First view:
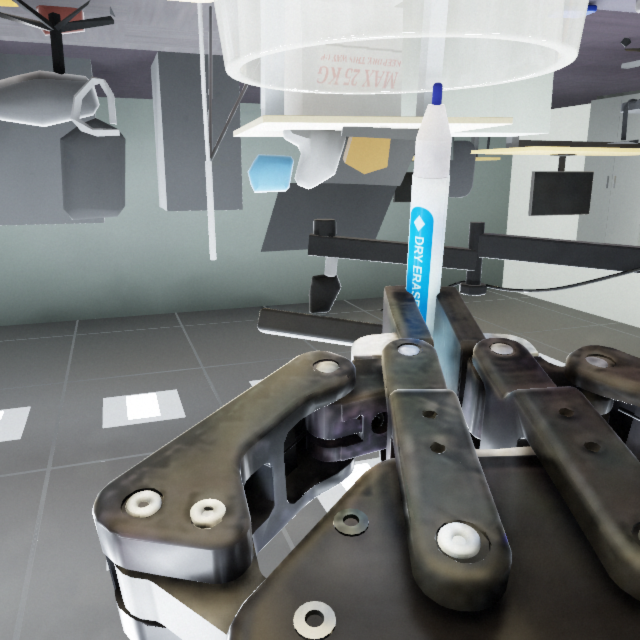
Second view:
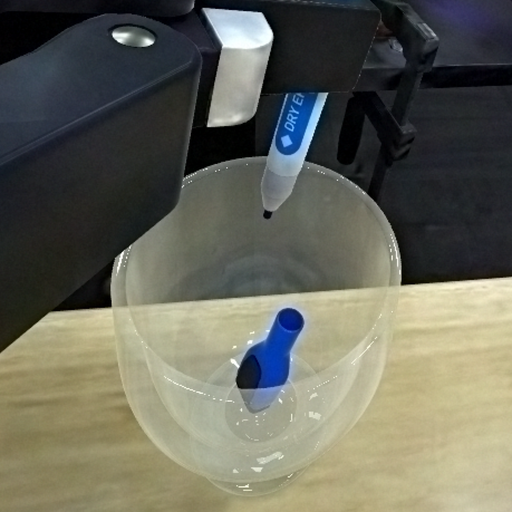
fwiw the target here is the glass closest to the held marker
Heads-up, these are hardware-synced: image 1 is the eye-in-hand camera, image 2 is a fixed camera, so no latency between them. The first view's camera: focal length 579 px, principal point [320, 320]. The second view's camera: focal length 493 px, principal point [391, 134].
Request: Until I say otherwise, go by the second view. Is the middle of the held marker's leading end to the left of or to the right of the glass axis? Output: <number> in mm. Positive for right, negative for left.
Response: -0.4
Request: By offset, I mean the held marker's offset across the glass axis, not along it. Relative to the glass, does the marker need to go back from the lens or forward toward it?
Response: Forward toward the lens, 11.7 mm.
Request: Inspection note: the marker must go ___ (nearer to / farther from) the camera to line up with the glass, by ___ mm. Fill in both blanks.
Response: Nearer to, 11.7 mm
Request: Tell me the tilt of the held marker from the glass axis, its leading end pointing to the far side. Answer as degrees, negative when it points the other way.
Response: -4.1
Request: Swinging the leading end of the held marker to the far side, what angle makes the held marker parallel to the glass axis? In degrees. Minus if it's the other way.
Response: 4.1
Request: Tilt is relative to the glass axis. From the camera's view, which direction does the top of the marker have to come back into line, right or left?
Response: Left
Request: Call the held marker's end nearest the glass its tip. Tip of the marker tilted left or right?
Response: Left
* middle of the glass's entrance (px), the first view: [394, 72]
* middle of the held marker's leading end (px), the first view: [438, 82]
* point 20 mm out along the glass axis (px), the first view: [393, 161]
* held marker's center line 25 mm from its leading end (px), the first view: [430, 186]
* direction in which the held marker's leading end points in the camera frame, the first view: [-0.01, -0.90, -0.44]
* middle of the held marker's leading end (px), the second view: [266, 217]
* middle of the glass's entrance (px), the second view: [266, 254]
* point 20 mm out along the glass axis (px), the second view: [268, 210]
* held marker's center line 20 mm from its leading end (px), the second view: [282, 169]
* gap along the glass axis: 1.7 mm
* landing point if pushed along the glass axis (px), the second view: [266, 221]
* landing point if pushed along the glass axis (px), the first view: [438, 74]
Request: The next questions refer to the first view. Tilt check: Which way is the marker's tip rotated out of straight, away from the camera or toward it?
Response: The tip is rotated 11.3° toward the camera.
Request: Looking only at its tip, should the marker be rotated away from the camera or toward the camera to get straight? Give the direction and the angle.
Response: Away from the camera, 11.3°
